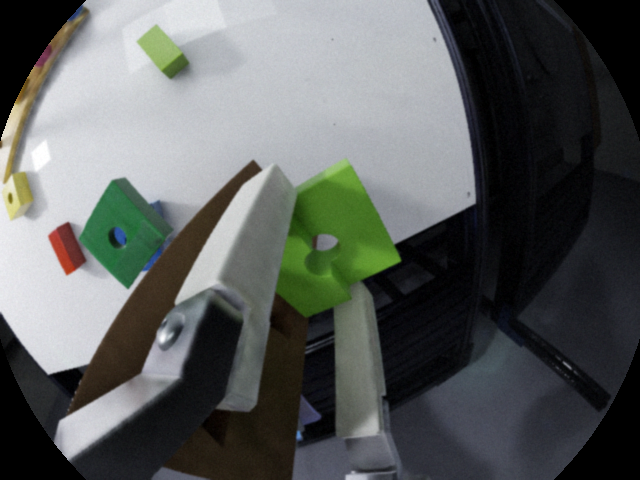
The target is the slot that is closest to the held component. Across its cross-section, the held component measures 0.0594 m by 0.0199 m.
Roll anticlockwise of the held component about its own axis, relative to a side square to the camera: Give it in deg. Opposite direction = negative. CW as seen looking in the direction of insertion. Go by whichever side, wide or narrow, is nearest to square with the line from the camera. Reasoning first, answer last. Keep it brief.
Across its leading end, its midline runs from (234, 234) to (305, 304)
Square to the camera, that would run from (249, 223) to (299, 323)
So it's rolled about 35° anticlockwise
So: +35

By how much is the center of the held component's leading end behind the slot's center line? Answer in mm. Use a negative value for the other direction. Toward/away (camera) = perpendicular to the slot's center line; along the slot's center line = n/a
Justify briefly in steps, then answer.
Leading end at (273, 274), slot at (253, 293)
Gap along the axis ≈ 10.8 mm
Pushed straight in, it lands at (260, 281)
Its miss has a component of 11.0 px away from the viewer
Scale that way ≈ 1.24 px/mm
Offset = 11.0 / 1.24 = 8.9 mm
So: +8.9

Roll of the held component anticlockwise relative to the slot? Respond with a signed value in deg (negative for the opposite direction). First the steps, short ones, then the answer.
Across its leading end, its midline runs from (234, 234) to (305, 304)
Matched to the slot, that would run from (235, 232) to (305, 306)
So it's rolled about 3° anticlockwise
So: +3

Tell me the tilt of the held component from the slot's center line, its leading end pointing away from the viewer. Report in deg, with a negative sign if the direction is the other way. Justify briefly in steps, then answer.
Leading end at (273, 274)
50 mm back along its center line: (361, 230)
If it were straight, that would be at (357, 227)
The difference has a component of 2.4 px away from the viewer
At about 0.48 px/mm, that's 2.4 / 0.48 = 5.0 mm
Its rear end leans asin(5.0 / 50) = 6° that way, so its leading end points toward the viewer
So: -6
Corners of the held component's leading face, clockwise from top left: (239, 223), (306, 291), (305, 318), (228, 247)
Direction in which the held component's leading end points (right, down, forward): [-0.85, 0.44, 0.28]
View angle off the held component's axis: 59°
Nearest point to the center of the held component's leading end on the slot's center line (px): (267, 285)
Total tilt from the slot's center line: 6°
